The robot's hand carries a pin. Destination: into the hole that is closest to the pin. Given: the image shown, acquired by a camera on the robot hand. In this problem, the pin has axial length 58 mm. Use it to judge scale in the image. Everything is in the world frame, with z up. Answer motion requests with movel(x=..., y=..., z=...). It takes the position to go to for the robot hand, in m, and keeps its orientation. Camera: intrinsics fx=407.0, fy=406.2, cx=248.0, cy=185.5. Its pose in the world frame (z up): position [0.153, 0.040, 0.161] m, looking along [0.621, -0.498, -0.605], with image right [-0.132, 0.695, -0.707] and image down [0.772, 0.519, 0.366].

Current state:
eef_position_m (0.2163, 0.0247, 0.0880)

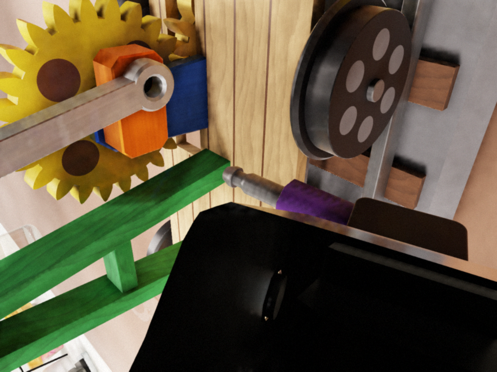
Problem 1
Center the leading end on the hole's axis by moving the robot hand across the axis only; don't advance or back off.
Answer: movel(x=0.1998, y=0.0222, z=0.0884)
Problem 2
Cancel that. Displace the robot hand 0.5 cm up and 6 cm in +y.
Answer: movel(x=0.2163, y=0.0847, z=0.0930)
